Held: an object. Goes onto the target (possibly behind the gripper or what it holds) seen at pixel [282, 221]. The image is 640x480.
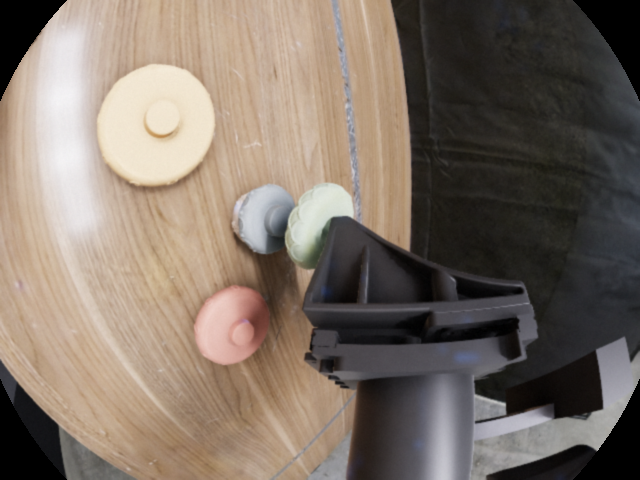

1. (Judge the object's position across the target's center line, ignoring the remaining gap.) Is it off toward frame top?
Yes
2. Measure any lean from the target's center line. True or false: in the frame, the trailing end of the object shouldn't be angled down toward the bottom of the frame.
True
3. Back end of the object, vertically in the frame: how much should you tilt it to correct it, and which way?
11°, up
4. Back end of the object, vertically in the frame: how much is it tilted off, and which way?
11°, down
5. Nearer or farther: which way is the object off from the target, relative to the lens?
Farther
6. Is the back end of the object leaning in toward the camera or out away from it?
away
